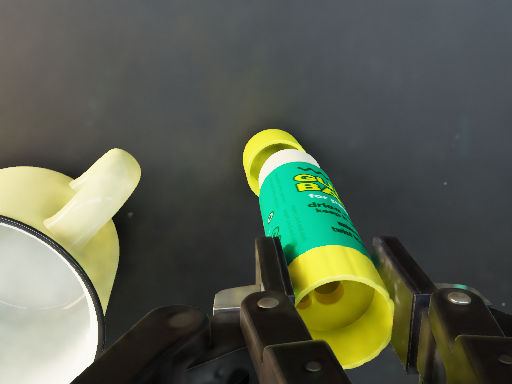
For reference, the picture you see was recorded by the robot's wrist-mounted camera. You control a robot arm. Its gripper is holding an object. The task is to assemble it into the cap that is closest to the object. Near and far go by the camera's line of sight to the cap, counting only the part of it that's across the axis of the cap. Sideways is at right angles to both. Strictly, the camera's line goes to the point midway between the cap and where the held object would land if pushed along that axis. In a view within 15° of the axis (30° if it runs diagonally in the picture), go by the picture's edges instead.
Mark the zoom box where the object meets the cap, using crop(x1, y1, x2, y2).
crop(190, 50, 420, 280)
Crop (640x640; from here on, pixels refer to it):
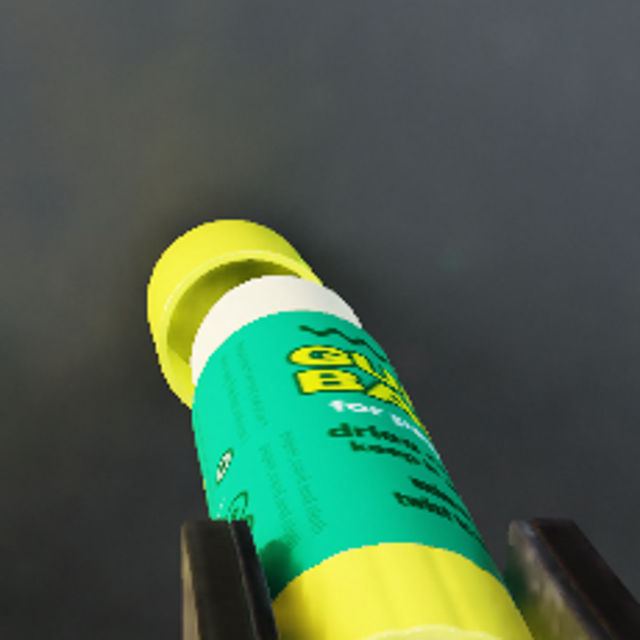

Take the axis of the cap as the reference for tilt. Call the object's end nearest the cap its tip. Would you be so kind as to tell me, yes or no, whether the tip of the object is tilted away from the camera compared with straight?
No

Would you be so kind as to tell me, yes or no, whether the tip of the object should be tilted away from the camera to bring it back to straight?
Yes

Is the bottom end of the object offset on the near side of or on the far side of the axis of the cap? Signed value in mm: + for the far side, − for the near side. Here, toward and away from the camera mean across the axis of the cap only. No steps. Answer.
-2

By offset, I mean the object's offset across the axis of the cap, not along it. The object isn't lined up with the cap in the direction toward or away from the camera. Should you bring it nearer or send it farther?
Farther

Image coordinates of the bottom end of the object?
(275, 349)

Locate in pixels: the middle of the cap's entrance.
(248, 340)

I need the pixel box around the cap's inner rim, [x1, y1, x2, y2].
[166, 258, 330, 419]

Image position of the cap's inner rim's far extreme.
(284, 409)

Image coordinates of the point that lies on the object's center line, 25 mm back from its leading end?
(296, 411)

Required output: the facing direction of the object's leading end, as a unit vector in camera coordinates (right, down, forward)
[-0.07, -0.38, 0.92]

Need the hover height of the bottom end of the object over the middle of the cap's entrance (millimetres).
18

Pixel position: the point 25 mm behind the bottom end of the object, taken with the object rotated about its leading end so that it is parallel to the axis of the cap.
(300, 396)

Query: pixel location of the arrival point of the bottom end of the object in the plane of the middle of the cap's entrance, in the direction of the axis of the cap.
(259, 320)
